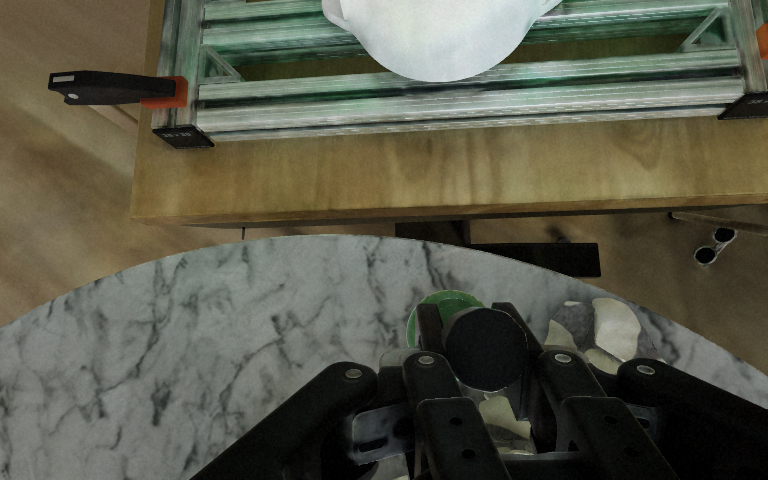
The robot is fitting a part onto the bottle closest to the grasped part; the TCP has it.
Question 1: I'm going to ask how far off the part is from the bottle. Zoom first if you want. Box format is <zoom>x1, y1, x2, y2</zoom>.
<zoom>390, 280, 530, 420</zoom>
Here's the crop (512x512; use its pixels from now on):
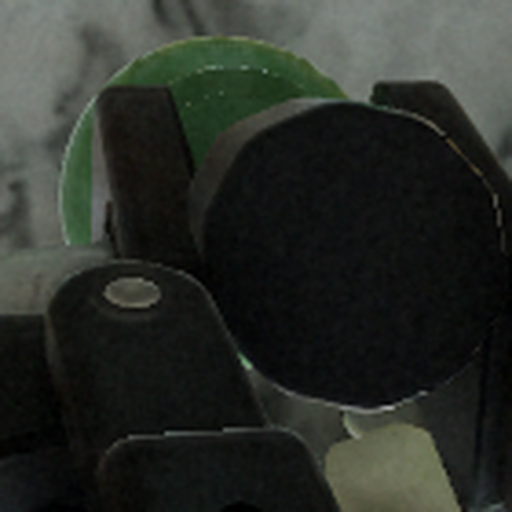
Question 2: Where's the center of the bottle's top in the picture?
(237, 193)
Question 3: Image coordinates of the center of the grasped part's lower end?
(316, 237)
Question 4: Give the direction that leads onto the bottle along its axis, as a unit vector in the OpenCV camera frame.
[0.12, 0.20, 0.97]
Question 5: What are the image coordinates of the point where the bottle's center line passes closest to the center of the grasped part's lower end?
(246, 188)
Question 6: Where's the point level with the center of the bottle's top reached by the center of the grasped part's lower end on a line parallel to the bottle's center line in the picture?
(294, 233)
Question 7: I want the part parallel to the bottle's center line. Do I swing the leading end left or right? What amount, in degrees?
right, 7 degrees
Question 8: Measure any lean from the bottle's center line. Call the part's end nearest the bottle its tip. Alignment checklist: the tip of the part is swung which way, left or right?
left
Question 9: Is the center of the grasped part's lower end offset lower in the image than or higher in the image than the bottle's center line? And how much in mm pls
lower, 3.9 mm
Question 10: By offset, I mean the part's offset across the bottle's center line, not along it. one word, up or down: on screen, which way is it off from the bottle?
down
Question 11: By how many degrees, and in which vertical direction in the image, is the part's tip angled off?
5° up
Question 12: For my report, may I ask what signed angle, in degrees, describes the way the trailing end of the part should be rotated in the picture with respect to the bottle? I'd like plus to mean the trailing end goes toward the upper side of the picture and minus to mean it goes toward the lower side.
+5°
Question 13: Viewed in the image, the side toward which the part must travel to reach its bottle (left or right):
Left
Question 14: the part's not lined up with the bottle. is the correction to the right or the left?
to the left
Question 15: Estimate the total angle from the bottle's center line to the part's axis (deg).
8 degrees
